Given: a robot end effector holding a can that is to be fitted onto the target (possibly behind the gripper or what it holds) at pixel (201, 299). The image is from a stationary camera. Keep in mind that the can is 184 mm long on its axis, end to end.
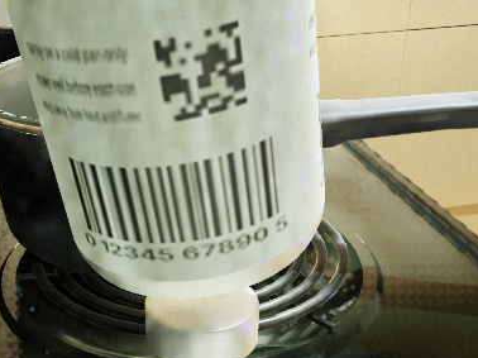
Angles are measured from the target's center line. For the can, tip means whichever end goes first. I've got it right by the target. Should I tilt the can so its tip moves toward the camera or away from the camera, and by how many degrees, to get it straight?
Tip toward the camera, 6.0°
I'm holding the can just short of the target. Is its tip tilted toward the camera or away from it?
Away from the camera.
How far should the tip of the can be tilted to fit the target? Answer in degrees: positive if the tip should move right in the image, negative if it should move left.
-7.9°
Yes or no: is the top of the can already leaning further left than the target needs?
yes
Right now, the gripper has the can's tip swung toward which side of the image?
Right
